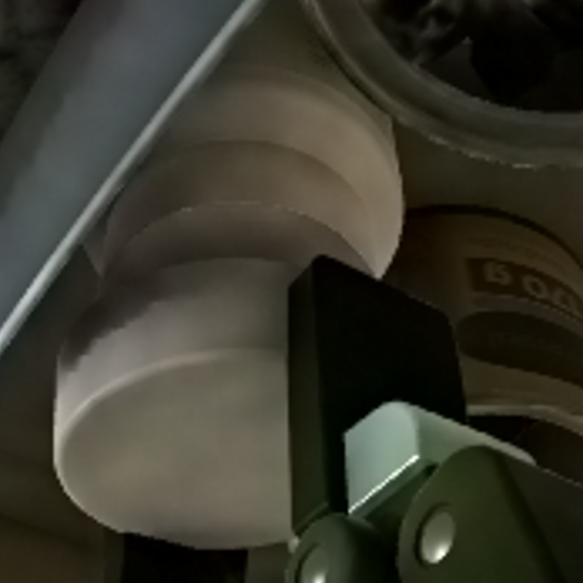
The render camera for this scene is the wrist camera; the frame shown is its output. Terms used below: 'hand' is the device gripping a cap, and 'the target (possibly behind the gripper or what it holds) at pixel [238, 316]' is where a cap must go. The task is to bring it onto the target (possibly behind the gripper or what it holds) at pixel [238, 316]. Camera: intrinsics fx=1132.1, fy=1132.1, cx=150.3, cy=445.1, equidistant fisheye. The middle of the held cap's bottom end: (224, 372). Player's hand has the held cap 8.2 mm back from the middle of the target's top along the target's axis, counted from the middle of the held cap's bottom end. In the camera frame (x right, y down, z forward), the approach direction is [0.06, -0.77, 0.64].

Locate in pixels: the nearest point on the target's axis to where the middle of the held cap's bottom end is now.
(238, 358)
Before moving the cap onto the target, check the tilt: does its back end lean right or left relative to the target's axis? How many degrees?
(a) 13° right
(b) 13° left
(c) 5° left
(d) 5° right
d
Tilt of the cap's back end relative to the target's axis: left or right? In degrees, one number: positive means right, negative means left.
5
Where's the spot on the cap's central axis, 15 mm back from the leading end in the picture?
(232, 462)
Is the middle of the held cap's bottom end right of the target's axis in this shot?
no
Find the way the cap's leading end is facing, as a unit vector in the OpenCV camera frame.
[-0.03, -0.83, 0.56]
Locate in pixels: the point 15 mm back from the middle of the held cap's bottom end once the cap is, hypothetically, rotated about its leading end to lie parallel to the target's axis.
(222, 455)
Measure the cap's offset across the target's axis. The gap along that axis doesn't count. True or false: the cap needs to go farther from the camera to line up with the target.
False
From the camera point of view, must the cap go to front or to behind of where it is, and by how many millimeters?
To front, 3.0 mm
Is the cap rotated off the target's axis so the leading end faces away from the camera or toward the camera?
toward
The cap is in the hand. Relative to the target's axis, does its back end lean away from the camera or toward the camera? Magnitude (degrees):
away, 6°
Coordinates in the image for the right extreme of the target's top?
(382, 320)
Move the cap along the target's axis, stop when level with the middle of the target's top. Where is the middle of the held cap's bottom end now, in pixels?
(225, 331)
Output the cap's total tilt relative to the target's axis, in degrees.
8°
